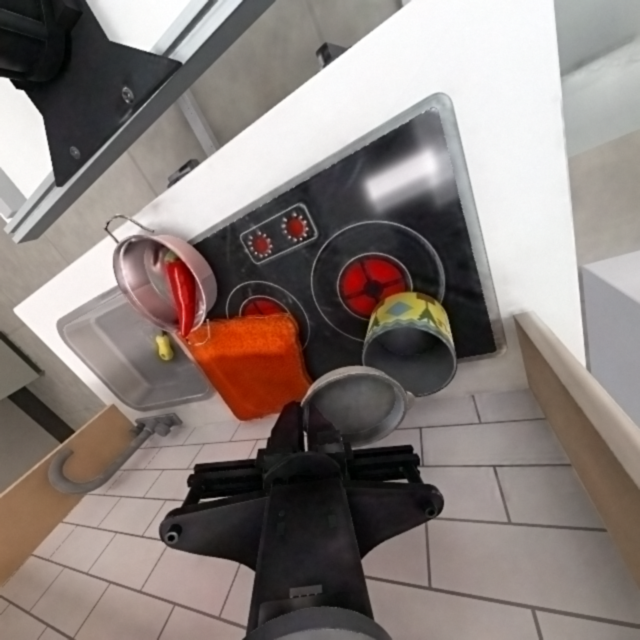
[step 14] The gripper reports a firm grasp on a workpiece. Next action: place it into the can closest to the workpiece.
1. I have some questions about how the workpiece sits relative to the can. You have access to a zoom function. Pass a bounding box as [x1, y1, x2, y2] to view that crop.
[200, 190, 520, 510]
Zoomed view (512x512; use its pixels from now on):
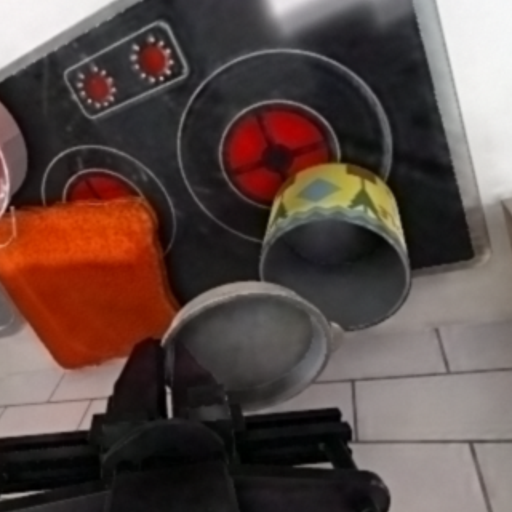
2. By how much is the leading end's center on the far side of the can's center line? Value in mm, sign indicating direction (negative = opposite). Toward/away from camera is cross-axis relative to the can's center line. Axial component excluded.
6.8
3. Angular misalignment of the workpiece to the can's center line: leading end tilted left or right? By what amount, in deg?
21° left
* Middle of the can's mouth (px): (330, 278)
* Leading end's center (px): (241, 338)
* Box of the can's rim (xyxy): [262, 221, 405, 328]
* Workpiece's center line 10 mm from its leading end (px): (246, 359)
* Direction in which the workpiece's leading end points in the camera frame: [-0.08, -0.51, 0.86]
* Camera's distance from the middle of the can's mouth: 19.9 cm
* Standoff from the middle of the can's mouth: 37.4 mm
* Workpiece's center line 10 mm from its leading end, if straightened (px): (236, 359)
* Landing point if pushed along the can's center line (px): (256, 277)
